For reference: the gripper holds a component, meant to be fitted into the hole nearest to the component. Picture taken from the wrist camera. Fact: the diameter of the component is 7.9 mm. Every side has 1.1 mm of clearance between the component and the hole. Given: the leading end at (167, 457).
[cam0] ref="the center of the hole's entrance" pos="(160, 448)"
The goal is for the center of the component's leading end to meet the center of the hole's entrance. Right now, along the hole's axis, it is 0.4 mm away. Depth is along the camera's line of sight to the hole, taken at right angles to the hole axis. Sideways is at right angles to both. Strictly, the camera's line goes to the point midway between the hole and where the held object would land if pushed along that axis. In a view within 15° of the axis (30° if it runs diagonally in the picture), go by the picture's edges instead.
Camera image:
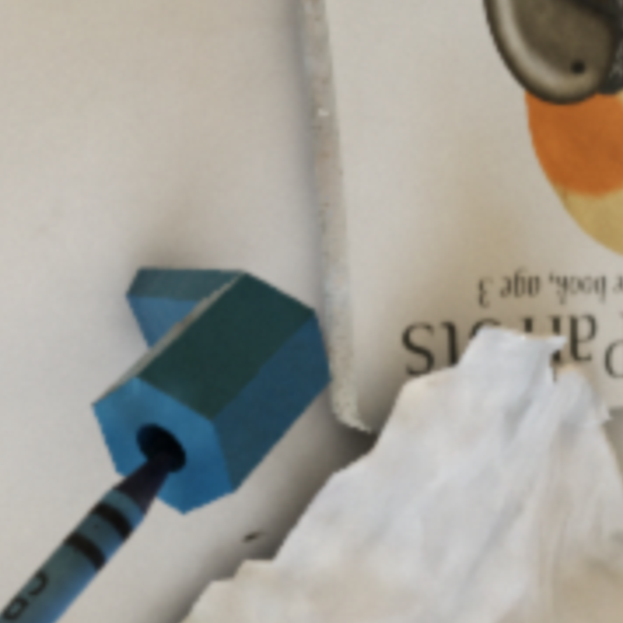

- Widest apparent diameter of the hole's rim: 59 px
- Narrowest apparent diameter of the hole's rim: 36 px
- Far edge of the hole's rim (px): (148, 461)
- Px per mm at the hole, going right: 5.9
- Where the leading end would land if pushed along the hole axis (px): (168, 456)
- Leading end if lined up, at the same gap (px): (159, 449)
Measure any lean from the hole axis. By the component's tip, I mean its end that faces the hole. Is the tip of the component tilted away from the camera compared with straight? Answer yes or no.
no
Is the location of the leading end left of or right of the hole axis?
Right
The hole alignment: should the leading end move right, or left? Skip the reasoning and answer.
Left
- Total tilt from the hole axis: 9°
